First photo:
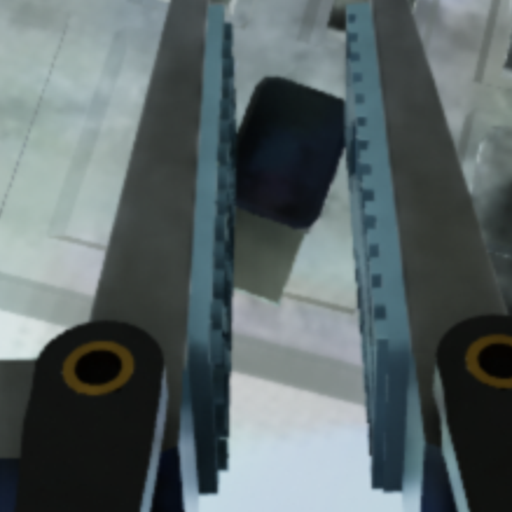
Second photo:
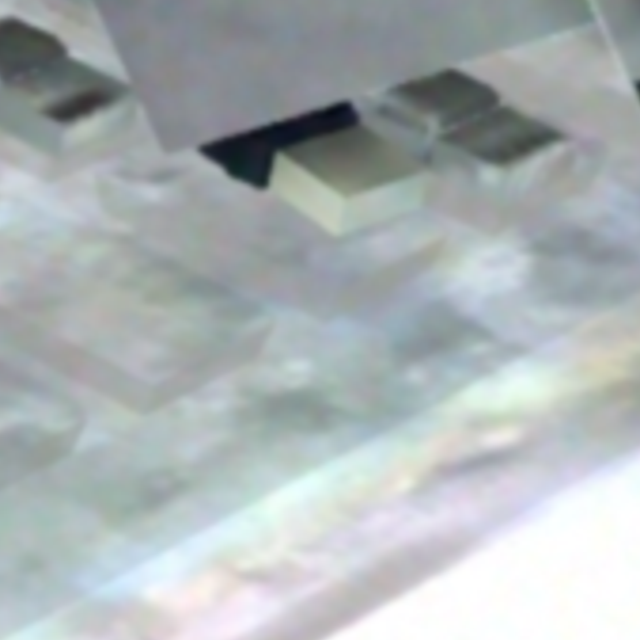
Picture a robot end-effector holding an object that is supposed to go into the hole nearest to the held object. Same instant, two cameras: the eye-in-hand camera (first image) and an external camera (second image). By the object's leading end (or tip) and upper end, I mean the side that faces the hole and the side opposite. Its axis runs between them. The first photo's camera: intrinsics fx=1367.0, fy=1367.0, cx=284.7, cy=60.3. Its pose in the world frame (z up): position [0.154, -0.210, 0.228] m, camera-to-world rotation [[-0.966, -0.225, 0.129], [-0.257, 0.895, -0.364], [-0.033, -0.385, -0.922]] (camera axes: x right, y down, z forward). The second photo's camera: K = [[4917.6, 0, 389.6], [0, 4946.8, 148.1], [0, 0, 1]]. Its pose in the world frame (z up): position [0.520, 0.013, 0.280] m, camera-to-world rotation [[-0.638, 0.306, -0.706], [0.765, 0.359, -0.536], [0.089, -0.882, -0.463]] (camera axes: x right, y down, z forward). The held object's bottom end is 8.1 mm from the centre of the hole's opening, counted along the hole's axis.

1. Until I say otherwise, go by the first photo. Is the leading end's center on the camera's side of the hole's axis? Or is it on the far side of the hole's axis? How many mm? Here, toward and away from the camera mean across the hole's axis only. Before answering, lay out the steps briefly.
The first photo: leading end at [274, 193], hole at [324, 185]
The second photo: leading end at [278, 164], hole at [269, 198]
Let g be the gap along the axis, d the offset away from the first photo's camera, and s the offset to the right in the first photo
s ≈ -7.2 mm
In the first photo it looks -1.0 mm out along the axis: 0.3 g + 0.95 d + 0.06 s = -1.0
In the second photo it looks 3.4 mm out along the axis: 0.88 g + 0.16 d + 0.45 s = 3.4
Solving: g = 8.1 mm, d = -3.2 mm
So: 3.2 mm to the camera's side
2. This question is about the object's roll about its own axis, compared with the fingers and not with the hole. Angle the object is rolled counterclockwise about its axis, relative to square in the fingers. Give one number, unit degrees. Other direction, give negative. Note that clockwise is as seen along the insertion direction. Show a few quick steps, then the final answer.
Across its leading end, its midline runs from [226, 176] to [323, 211]
Square in the fingers, that would run from [222, 195] to [326, 192]
So it's rolled about 21° clockwise
So: -21
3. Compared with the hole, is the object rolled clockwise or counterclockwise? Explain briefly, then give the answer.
Across its leading end, its midline runs from [226, 176] to [323, 211]
Matched to the hole, that would run from [224, 181] to [325, 206]
So it's rolled about 5° clockwise
So: Clockwise
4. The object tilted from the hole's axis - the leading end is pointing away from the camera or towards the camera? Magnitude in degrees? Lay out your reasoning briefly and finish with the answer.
If it were straight, the object would be seen about 17° from end-on
It's seen about 11° from end-on
Its upper end leans 17 - 11 = 6° towards the camera, so its leading end points away from the camera
So: 6 deg away
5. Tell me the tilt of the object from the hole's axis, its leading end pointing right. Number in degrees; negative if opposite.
-1
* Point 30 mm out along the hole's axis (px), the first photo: [323, 113]
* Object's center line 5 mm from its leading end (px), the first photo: [273, 187]
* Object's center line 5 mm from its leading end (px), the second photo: [287, 122]
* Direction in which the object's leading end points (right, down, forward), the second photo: [-0.20, 0.85, 0.48]
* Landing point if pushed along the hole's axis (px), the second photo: [271, 234]
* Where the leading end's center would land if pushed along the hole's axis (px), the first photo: [276, 210]
